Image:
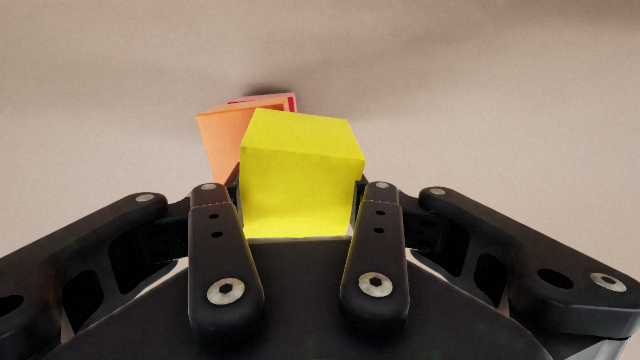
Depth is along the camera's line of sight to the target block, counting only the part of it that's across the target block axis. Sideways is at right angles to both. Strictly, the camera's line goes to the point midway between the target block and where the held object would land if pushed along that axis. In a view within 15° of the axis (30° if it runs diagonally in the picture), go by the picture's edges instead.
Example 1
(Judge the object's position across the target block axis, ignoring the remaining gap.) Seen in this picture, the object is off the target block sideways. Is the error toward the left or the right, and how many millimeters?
Toward the right, 26.8 mm
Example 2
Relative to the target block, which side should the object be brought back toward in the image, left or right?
Left
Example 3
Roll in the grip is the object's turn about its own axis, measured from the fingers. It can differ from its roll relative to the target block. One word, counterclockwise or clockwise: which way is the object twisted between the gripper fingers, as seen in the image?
clockwise
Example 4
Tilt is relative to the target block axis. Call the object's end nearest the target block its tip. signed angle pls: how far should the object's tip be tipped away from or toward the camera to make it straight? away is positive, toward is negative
+9°
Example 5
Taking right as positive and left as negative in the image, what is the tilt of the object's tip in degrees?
-4°
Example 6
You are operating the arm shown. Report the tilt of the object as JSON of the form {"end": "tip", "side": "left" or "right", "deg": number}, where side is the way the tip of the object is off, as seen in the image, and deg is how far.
{"end": "tip", "side": "left", "deg": 4}
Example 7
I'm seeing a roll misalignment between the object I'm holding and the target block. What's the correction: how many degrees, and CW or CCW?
15° CCW
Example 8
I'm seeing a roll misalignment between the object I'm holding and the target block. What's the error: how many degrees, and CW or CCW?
15° CW
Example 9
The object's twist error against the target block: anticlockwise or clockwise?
The twist error is clockwise.
